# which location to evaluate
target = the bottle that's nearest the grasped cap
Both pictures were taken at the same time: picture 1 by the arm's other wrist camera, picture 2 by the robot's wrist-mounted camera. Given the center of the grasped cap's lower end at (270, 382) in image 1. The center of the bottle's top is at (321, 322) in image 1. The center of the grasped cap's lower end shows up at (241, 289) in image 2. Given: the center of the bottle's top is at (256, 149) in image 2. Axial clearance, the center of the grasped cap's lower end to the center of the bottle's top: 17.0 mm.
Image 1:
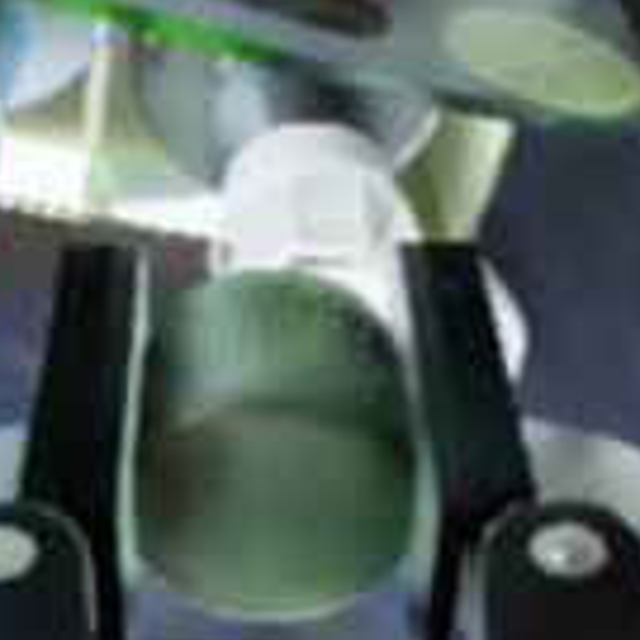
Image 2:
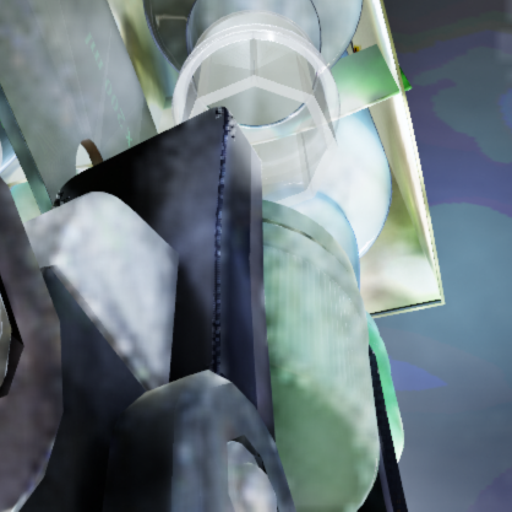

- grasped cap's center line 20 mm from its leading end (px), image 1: (274, 518)
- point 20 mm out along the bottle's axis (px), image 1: (333, 445)
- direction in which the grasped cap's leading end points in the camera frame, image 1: [0.00, -0.32, 0.95]
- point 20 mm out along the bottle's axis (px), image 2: (260, 248)
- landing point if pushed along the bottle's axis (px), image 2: (242, 200)
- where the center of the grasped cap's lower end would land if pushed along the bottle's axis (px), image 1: (266, 280)
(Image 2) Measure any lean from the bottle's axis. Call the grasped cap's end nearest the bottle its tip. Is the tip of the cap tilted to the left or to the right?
The tip is tilted to the right.
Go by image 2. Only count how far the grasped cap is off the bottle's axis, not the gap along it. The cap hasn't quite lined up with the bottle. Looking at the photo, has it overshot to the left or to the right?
It has overshot to the left.
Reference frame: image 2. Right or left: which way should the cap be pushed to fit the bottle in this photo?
It should be pushed to the right.
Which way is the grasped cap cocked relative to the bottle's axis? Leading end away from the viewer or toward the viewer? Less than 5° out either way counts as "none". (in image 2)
none
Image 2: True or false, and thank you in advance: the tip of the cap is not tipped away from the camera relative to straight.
True
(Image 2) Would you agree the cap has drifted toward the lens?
No
